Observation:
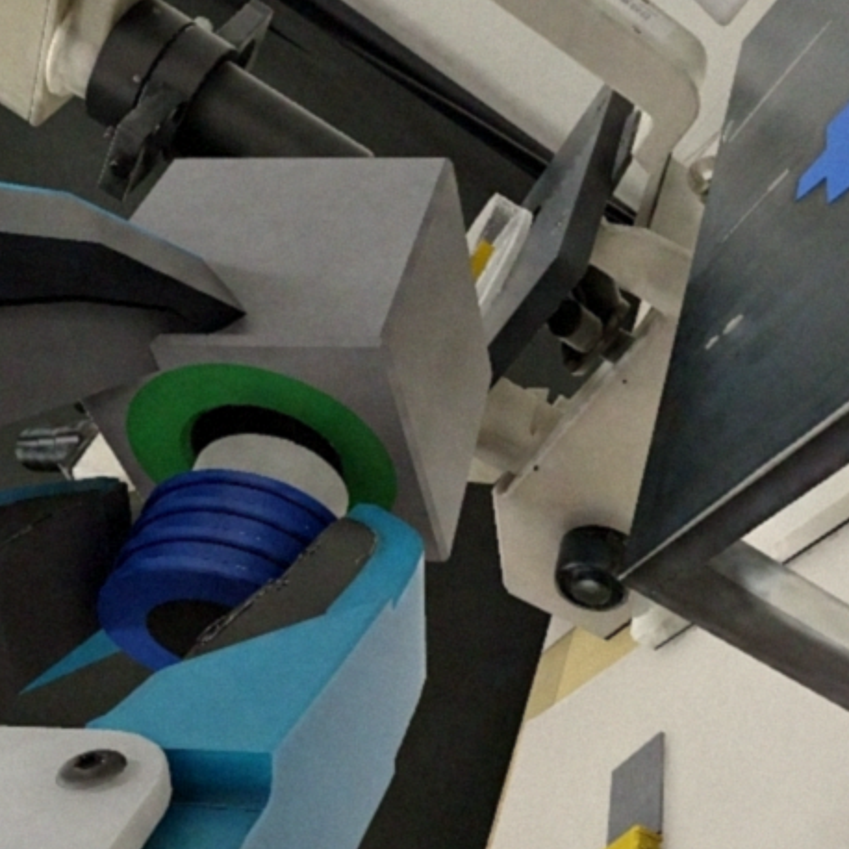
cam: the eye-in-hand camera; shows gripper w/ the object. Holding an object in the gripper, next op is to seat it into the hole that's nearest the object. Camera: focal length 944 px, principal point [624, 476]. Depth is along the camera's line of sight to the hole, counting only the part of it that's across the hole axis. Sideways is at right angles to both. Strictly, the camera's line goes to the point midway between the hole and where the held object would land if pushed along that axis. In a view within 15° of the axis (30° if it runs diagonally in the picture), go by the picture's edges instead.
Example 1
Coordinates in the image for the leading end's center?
[274, 484]
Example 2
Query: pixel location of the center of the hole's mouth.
[264, 463]
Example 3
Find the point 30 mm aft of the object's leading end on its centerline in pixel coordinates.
[228, 597]
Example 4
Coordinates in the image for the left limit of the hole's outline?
[183, 433]
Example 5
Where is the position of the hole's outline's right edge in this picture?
[340, 491]
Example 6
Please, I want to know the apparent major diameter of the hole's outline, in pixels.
167 px
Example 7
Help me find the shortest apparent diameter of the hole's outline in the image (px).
98 px
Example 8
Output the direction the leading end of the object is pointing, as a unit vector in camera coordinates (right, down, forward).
[0.04, -0.73, 0.68]
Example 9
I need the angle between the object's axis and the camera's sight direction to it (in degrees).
51.6 degrees
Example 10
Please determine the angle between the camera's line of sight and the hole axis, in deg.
51.7 degrees
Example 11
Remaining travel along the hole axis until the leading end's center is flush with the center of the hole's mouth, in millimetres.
5.8 mm
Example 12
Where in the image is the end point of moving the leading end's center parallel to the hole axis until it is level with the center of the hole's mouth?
[282, 464]
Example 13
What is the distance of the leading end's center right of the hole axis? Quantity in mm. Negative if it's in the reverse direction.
3.6
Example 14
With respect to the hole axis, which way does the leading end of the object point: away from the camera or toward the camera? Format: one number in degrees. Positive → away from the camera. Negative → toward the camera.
1.0
